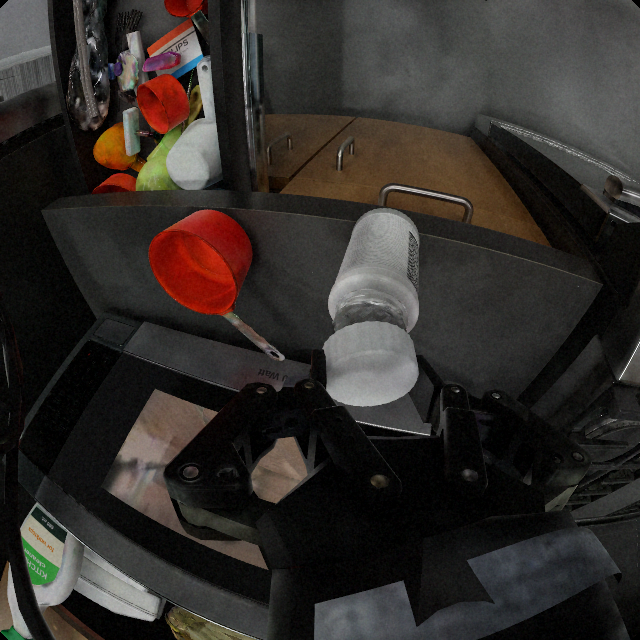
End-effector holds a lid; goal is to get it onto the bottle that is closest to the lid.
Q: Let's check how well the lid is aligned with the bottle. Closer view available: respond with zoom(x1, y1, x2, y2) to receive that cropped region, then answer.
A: zoom(310, 280, 450, 420)
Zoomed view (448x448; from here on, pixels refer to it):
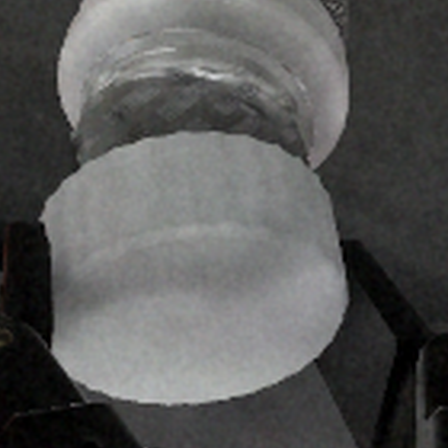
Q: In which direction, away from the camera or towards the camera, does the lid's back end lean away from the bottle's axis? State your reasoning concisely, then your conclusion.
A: Leading end at [184, 237]
10 mm back along its center line: [190, 283]
If it were straight, that would be at [175, 283]
The difference has a component of 1.3 px towards the camera
At about 3.51 px/mm, that's 1.3 / 3.51 = 0.4 mm
Its back end leans asin(0.4 / 10) = 2° that way, so its leading end points away from the camera
=> towards
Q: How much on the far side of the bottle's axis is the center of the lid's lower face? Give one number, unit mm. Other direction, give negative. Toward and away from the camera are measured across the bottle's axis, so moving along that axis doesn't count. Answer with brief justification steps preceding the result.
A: Leading end at [184, 237], bottle at [188, 159]
Gap along the axis ≈ 7.9 mm
Pushed straight on, it lands at [191, 202]
Its miss has a component of 41.8 px away from the camera
Scale that way ≈ 3.83 px/mm
Offset = 41.8 / 3.83 = 10.9 mm
=> +10.9
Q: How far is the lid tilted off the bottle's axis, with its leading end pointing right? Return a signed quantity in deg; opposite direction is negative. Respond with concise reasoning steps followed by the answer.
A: Leading end at [184, 237]
10 mm back along its center line: [190, 283]
If it were straight, that would be at [175, 283]
The difference has a component of 14.7 px right
At about 6.03 px/mm, that's 14.7 / 6.03 = 2.4 mm
Its back end leans asin(2.4 / 10) = 14° that way, so its leading end points left
=> -14
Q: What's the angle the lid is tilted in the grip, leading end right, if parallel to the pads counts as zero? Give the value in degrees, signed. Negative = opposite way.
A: -1
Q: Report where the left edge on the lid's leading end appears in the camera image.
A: [34, 235]
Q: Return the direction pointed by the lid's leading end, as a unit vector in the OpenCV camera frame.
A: [0.01, -0.70, 0.72]
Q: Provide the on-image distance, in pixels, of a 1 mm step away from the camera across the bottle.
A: 4.0
